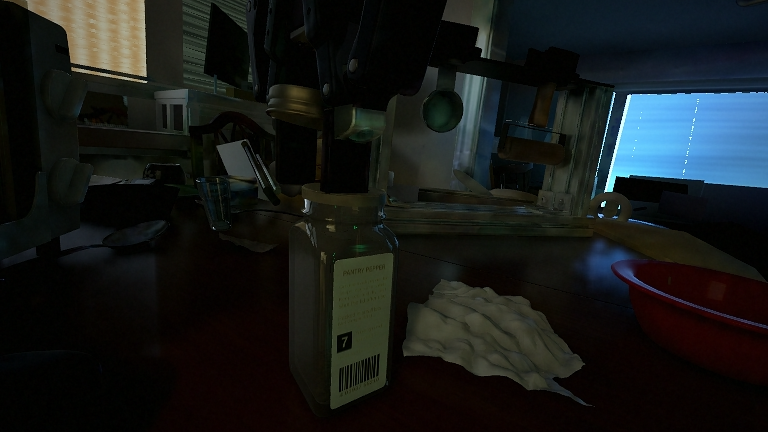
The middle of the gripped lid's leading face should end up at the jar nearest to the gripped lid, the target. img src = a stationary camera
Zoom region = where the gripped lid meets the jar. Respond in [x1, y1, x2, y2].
[180, 20, 410, 250]
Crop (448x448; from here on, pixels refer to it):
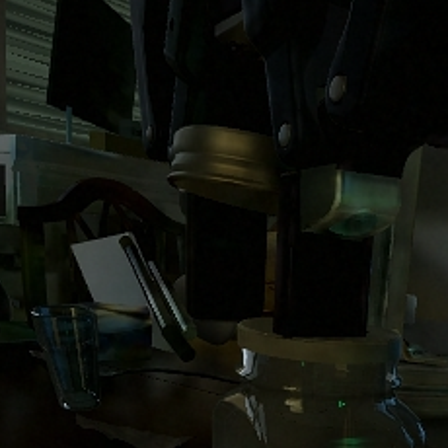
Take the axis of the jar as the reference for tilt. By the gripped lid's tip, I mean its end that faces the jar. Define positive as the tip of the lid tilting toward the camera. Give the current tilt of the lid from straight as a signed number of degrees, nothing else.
4
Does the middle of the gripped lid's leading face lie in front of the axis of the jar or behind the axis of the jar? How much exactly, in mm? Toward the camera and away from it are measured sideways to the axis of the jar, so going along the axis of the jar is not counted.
Unclear from this view: probably between 3.0 mm in front and 13.0 mm behind. A closer look or another angle would help.
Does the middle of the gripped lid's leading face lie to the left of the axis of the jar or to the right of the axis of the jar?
Left
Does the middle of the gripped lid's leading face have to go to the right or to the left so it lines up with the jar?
Right
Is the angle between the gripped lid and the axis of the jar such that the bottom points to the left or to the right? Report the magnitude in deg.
Left, 5°
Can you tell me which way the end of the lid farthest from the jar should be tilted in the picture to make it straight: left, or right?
Left
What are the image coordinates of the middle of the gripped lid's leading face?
(263, 204)
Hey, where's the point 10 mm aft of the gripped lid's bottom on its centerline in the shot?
(269, 163)
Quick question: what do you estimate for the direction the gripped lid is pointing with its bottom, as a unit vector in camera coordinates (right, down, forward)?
[-0.18, 0.98, 0.11]
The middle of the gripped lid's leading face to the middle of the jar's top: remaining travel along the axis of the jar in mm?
28.4 mm
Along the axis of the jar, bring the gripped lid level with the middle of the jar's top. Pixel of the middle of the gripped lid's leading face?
(256, 318)
